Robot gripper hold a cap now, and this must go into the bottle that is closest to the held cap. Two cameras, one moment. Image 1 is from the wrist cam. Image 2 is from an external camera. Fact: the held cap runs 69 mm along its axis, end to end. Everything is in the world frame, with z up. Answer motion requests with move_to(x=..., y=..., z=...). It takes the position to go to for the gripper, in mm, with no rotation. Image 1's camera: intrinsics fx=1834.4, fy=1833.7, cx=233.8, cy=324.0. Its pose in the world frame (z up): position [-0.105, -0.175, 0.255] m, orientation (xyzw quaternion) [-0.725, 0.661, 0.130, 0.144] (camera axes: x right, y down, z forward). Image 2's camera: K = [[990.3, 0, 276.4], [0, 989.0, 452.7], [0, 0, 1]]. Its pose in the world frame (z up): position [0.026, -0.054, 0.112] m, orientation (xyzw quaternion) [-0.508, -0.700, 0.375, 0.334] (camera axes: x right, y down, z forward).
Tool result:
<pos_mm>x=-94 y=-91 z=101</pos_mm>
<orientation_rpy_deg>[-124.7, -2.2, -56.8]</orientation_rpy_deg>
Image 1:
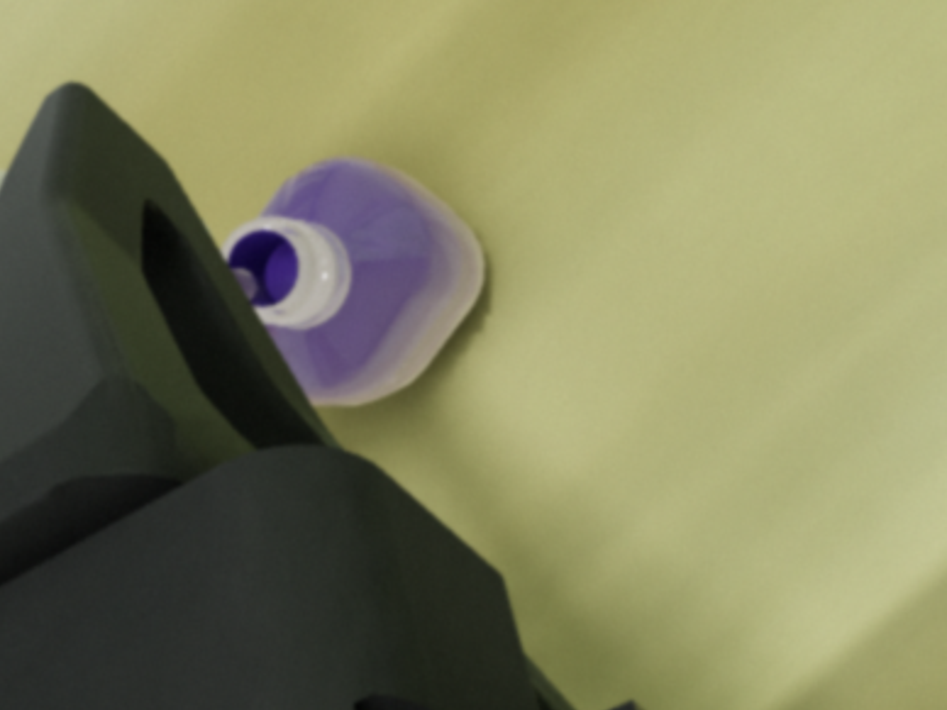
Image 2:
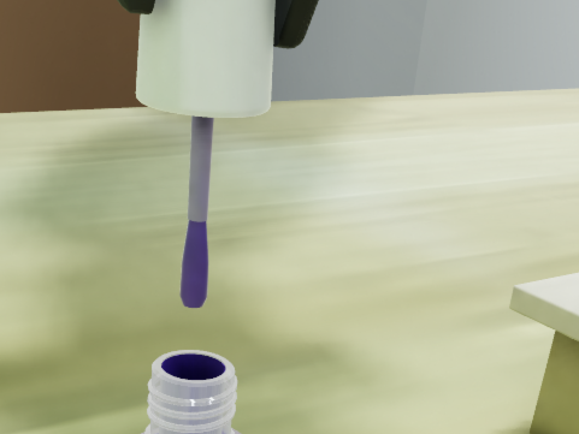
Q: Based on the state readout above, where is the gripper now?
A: x=-94 y=-91 z=101
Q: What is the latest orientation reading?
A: [-124.7, -2.2, -56.8]
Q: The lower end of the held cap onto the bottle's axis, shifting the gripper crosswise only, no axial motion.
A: move_to(x=-91, y=-90, z=101)
